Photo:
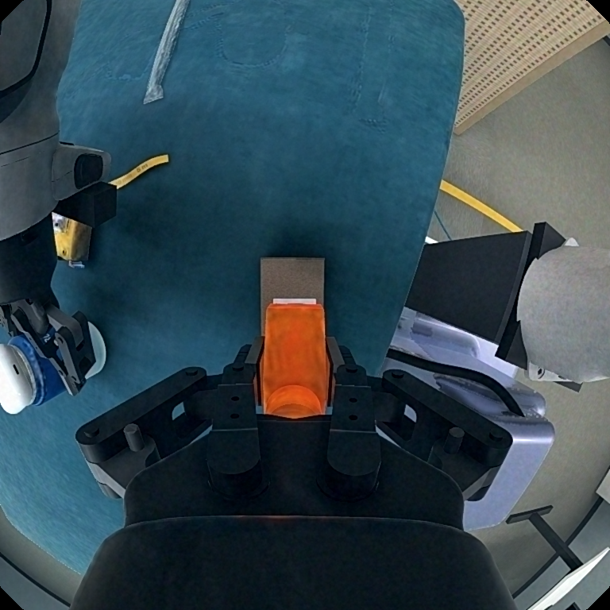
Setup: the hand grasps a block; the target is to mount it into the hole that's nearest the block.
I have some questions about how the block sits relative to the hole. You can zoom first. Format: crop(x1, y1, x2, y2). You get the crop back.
crop(220, 250, 400, 430)
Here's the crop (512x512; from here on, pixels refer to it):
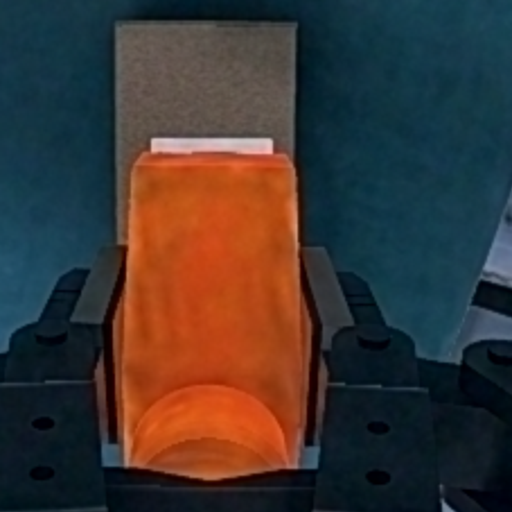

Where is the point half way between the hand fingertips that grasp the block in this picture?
[212, 306]

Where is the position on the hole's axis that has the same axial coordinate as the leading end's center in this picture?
[210, 333]

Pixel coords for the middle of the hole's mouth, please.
[211, 259]

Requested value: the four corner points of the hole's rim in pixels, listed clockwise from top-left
[157, 151], [266, 151], [262, 361], [160, 361]

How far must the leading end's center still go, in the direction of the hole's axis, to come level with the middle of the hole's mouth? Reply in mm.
Unclear from nearly end-on: probably 52 to 76 mm. A look from the side would settle it.

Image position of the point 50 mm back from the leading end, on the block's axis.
[211, 394]

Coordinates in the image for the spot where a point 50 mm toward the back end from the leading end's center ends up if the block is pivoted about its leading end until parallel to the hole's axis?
[212, 396]

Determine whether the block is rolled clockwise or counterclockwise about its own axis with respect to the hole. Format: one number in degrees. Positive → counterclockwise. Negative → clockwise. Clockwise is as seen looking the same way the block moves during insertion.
0

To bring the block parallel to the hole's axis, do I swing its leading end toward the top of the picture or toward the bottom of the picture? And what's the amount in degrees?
0°

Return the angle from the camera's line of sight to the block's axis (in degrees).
17°

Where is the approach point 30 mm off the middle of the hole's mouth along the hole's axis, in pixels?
[211, 290]

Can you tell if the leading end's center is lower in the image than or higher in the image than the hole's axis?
Higher

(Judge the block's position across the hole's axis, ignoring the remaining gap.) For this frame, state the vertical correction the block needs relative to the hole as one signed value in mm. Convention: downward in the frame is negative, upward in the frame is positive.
-8 mm

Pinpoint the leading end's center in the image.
[212, 298]

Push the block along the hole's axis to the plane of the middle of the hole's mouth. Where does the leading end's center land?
[213, 232]

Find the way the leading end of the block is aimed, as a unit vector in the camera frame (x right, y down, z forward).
[-0.03, -0.12, 0.99]
